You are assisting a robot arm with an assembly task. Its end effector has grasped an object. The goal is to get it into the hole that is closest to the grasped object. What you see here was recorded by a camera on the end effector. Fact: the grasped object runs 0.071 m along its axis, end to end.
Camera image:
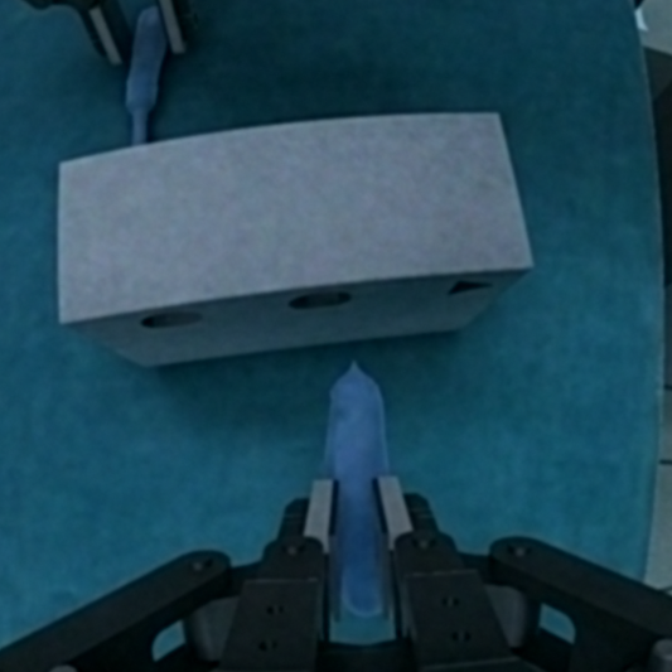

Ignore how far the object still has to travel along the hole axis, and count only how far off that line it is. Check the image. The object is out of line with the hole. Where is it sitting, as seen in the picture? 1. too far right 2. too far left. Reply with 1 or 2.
1
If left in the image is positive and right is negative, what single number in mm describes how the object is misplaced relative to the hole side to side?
-7 mm
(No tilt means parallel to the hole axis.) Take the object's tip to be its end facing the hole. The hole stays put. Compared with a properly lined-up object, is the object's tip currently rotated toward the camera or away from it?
The tip is rotated 9° away from the camera.
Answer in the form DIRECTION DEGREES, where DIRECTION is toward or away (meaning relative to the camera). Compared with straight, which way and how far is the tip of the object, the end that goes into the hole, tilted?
away 9
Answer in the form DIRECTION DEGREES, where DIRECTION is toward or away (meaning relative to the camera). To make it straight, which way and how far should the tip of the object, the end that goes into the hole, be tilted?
toward 9
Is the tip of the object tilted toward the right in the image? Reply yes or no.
yes
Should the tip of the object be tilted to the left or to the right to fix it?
The tip should be tilted to the left.
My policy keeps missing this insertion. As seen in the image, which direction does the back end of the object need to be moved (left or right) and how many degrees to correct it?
Right, 6 degrees
